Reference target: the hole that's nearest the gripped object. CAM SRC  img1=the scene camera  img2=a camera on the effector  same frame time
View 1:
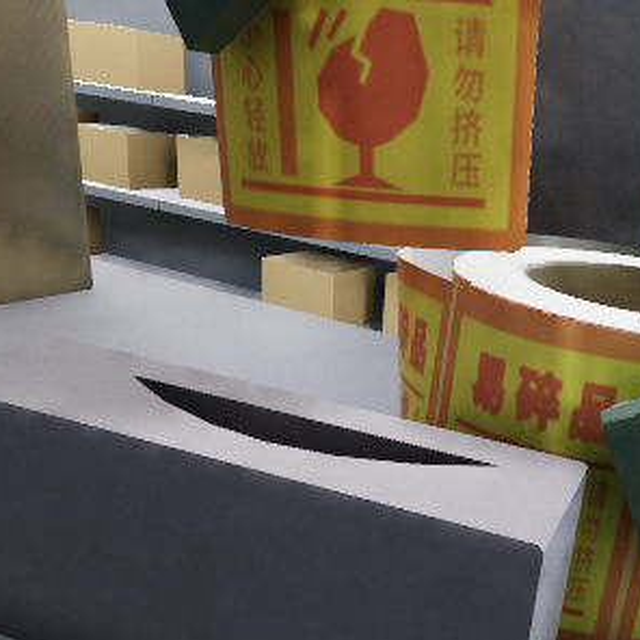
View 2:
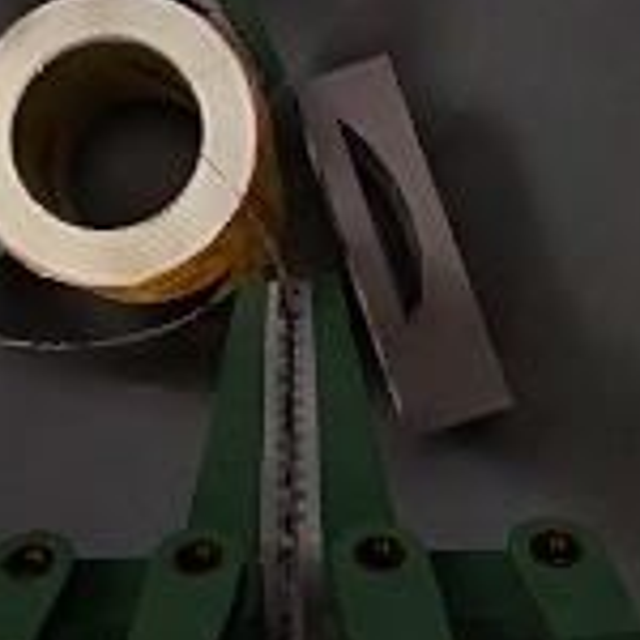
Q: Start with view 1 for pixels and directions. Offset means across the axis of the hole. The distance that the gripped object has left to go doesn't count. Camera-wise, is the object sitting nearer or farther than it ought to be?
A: farther
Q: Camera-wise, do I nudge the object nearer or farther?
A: nearer
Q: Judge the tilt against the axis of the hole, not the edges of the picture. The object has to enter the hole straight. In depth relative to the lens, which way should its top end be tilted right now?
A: Toward the lens
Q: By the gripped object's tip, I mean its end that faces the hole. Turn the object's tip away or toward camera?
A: away
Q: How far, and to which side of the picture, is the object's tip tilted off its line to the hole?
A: 4° to the right
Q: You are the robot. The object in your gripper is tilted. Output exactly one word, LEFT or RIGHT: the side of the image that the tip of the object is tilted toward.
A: RIGHT
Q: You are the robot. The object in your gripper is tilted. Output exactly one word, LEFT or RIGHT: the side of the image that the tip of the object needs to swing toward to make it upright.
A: LEFT
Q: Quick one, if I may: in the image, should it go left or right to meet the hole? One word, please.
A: left
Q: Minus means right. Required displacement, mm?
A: 8 mm
